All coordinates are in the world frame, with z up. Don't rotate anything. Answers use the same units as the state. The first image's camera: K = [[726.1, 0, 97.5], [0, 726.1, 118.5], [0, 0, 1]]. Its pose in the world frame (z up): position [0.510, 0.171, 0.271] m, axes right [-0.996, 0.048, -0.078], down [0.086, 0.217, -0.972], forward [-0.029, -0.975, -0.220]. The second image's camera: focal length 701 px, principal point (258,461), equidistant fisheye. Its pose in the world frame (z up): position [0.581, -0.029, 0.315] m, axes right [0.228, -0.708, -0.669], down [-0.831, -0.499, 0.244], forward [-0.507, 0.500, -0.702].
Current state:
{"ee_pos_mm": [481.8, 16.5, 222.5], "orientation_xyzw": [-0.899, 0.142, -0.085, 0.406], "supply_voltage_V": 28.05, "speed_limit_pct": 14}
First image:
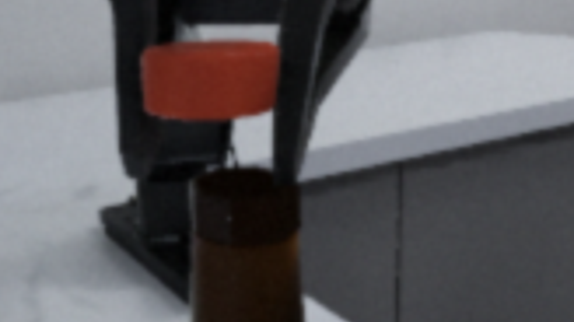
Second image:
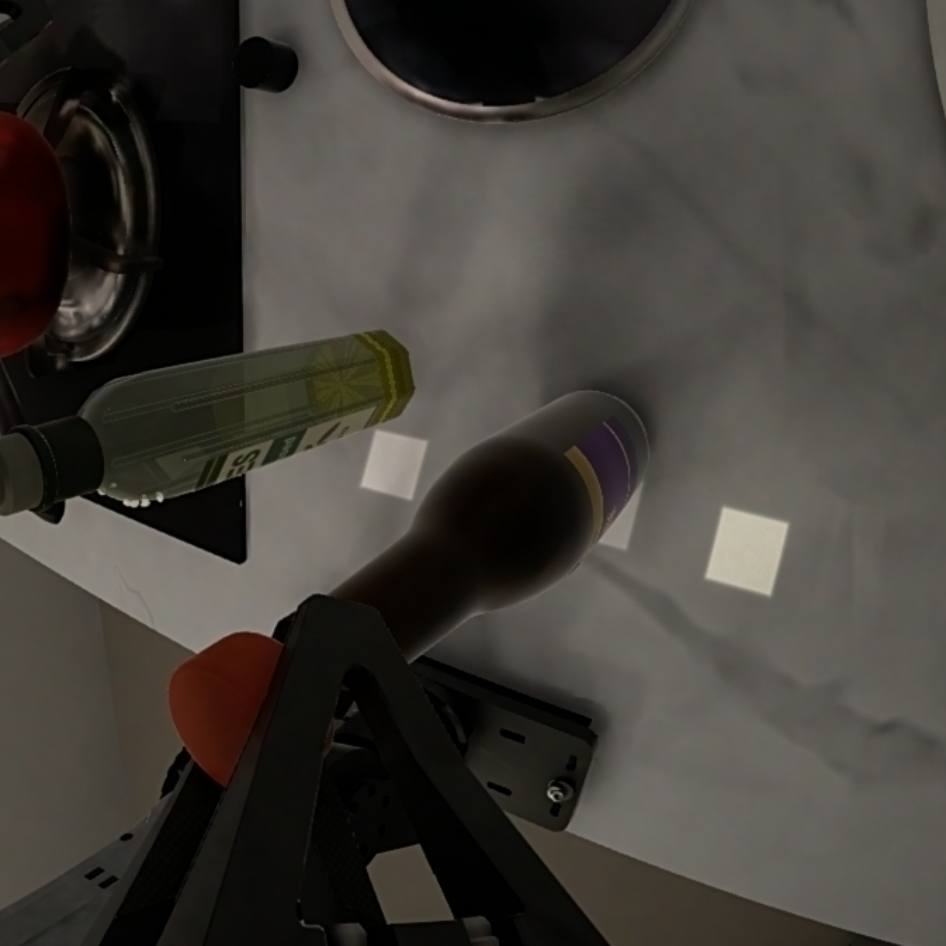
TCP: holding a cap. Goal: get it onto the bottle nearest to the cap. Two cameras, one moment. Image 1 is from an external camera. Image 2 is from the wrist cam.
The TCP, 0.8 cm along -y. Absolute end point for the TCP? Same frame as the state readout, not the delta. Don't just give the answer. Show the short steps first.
Now at [481.8, 16.5, 222.5]
Move by [0.0, -8.0, 0.0]
x: 481.8 + 0.0 = 481.8
y: 16.5 - 8.0 = 8.5
z: 222.5 + 0.0 = 222.5
So: [481.8, 8.5, 222.5]
